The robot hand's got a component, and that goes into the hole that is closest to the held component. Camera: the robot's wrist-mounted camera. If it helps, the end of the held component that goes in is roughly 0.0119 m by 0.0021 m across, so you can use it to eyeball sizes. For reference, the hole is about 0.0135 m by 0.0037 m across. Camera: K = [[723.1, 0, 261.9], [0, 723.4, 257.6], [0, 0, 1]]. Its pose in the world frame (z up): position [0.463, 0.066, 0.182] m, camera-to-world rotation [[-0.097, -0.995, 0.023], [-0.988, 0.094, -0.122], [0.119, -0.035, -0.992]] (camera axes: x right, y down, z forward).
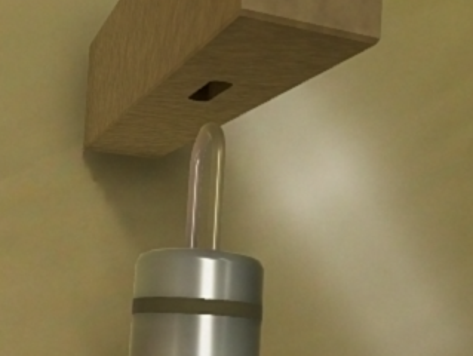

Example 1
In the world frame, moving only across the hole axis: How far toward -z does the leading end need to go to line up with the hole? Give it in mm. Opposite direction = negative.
4
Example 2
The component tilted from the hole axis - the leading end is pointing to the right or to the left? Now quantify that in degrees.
0.4° right
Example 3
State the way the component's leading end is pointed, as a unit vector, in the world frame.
[0.98, -0.16, -0.10]
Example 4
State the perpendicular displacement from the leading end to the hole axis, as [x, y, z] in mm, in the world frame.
[0.0, 0.1, -4.4]
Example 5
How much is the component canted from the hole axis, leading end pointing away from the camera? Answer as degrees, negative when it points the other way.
5.7
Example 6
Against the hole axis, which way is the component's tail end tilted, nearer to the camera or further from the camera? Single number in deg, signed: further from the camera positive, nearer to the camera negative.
-5.7
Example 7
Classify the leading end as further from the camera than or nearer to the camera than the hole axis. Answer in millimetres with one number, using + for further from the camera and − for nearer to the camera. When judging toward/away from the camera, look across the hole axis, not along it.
-4
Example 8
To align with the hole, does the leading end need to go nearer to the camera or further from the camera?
Further
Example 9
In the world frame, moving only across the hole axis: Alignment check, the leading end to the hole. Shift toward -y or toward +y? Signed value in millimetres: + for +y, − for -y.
0
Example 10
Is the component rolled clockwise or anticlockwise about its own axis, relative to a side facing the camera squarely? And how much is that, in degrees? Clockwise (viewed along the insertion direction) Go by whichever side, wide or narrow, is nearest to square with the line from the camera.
19.6° clockwise
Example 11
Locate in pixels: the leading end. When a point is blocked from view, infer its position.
(209, 123)
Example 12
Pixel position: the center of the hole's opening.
(209, 91)
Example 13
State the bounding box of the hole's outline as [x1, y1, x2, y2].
[188, 80, 232, 101]
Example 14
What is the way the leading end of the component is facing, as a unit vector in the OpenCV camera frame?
[0.05, -0.99, 0.14]
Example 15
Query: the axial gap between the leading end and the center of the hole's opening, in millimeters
6
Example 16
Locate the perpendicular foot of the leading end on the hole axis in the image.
(207, 129)
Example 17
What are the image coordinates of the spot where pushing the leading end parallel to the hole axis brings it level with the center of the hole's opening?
(211, 84)
